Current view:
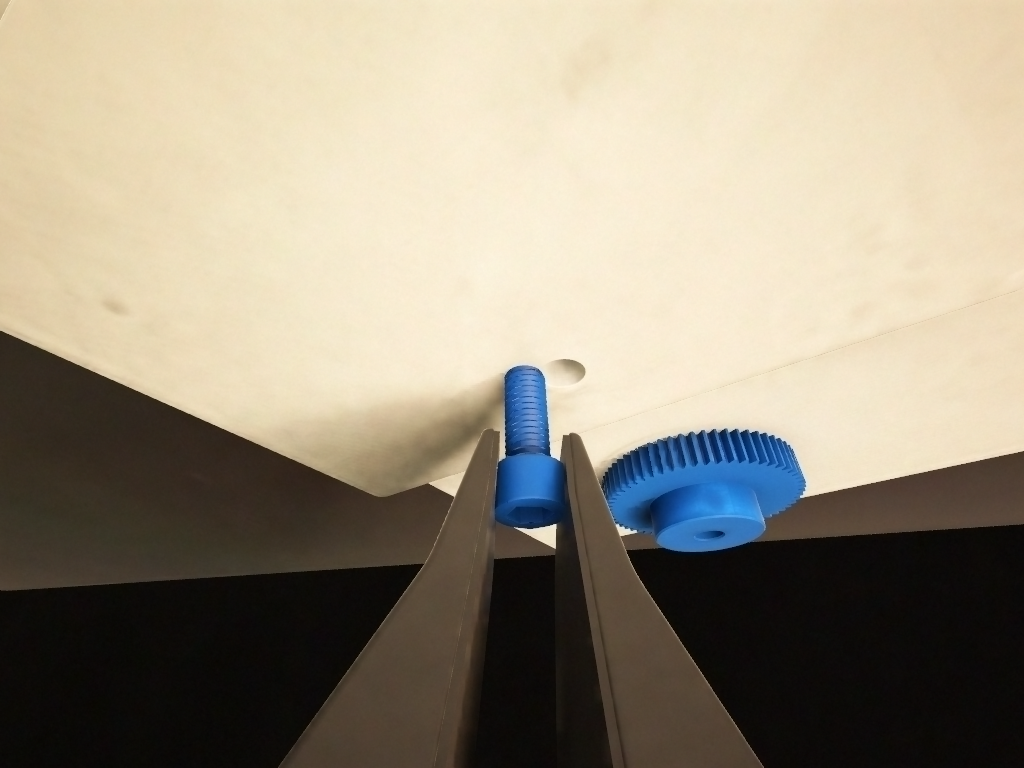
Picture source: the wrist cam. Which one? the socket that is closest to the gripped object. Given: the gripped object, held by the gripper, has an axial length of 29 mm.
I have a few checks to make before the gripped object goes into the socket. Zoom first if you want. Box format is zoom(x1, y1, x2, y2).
zoom(430, 290, 620, 480)
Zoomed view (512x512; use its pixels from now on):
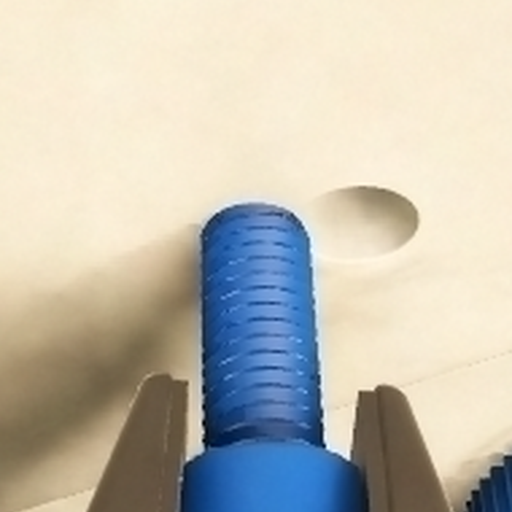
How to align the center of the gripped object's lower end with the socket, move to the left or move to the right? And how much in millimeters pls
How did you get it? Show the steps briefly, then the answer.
Leading end at (255, 237), socket at (357, 226)
Gap along the axis ≈ 0.3 mm
Pushed straight in, it lands at (255, 234)
Its miss has a component of 102.0 px to the left
Scale that way ≈ 13.58 px/mm
Offset = 102.0 / 13.58 = 7.5 mm
Final answer: 7.5 mm right
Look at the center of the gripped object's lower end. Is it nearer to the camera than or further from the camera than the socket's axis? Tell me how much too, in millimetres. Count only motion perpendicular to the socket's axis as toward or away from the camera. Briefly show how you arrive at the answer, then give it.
Leading end at (255, 237), socket at (357, 226)
Gap along the axis ≈ 0.3 mm
Pushed straight in, it lands at (255, 234)
Its miss has a component of 1.7 px further from the camera
Scale that way ≈ 8.18 px/mm
Offset = 1.7 / 8.18 = 0.2 mm
Final answer: 0.2 mm further
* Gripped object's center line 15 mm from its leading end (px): (262, 413)
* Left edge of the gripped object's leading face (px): (200, 240)
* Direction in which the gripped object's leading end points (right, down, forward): [-0.02, -0.79, 0.61]
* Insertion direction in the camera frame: [-0.01, -0.81, 0.59]
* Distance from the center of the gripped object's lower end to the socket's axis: 7.5 mm
